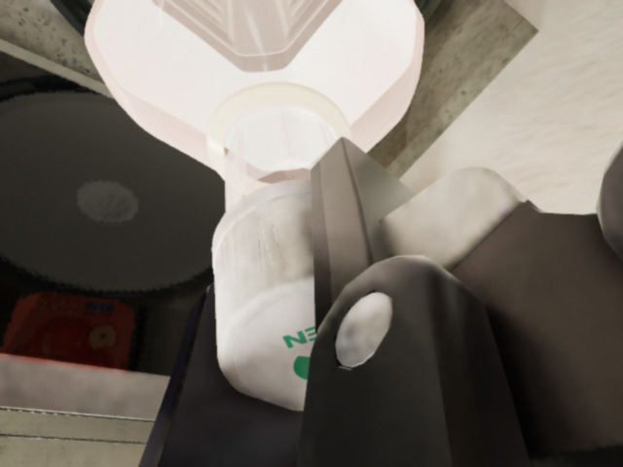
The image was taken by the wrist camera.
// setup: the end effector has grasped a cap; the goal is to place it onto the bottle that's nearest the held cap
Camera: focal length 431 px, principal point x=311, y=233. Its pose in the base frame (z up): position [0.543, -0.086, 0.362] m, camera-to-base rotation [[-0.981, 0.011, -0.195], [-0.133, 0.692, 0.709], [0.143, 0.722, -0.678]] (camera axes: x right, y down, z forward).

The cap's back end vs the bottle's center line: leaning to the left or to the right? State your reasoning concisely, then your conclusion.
Leading end at x=300, y=251
10 mm back along its center line: x=308, y=290
If it were straight, that would be at x=307, y=296
The difference has a component of 1.8 px to the right
At about 6.09 px/mm, that's 1.8 / 6.09 = 0.3 mm
Its back end leans asin(0.3 / 10) = 2° that way, so its leading end points to the left
Answer: right

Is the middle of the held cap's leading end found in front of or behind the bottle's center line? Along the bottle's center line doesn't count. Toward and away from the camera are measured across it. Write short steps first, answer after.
Leading end at x=300, y=251, bottle at x=293, y=211
Gap along the axis ≈ 8.7 mm
Pushed straight on, it lands at x=294, y=218
Its miss has a component of 6.4 px away from the viewer
Scale that way ≈ 3.69 px/mm
Offset = 6.4 / 3.69 = 1.7 mm
Answer: behind

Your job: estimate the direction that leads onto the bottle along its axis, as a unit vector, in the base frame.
[0.00, 0.00, -1.00]

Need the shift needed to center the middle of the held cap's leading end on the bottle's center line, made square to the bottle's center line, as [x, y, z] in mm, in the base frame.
[0.4, -1.7, 0.0]

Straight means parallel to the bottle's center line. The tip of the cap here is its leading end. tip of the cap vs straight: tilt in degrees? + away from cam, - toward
+9°

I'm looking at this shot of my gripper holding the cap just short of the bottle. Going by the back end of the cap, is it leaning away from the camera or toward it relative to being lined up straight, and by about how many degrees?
Toward the camera, 9°

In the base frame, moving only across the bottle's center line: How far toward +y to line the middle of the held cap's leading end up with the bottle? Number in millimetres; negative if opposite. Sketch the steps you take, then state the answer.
Move to the right ≈ 0.0 mm, along [-0.98, -0.22, 0.00]
Move away from the viewer ≈ -1.7 mm, along [-0.22, 0.98, 0.00]
y: 0.0 × -0.22 + -1.7 × 0.98 = -1.7 mm
Answer: -1.7

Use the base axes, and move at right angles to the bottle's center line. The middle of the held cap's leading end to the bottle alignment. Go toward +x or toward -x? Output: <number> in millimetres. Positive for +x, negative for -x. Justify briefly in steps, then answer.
Move to the right ≈ 0.0 mm, along [-0.98, -0.22, 0.00]
Move away from the viewer ≈ -1.7 mm, along [-0.22, 0.98, 0.00]
x: 0.0 × -0.98 + -1.7 × -0.22 = 0.4 mm
Answer: 0.4
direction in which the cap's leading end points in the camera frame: [-0.16, -0.60, 0.78]
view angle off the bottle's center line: 44°
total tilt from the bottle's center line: 9°
